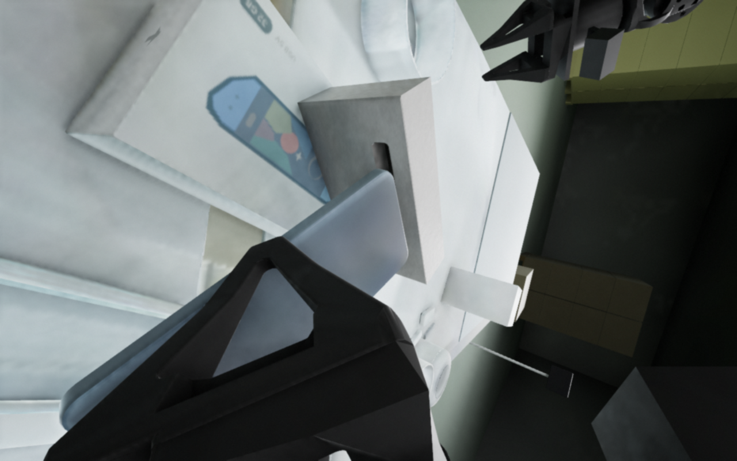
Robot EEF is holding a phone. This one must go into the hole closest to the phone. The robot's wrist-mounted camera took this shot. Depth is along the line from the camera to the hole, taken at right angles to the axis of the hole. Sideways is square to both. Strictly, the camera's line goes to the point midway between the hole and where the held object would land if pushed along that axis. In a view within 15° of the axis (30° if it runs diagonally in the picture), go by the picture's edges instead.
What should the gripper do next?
Tilt the phone's back end 5.2° right and 8.3° to the near side, pivoting on its leading end. Move the phone 11.4 mm left and 6.6 mm to the far side. Then guide it straight in.
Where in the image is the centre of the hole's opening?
(389, 198)
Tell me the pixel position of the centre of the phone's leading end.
(397, 216)
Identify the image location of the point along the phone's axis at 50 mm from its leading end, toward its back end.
(337, 269)
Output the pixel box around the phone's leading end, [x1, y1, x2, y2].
[384, 170, 409, 253]
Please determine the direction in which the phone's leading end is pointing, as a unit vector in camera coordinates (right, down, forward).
[0.68, -0.58, 0.45]
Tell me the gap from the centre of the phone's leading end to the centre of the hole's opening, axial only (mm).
12.6 mm
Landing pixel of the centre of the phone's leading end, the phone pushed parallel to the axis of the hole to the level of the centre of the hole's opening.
(407, 205)
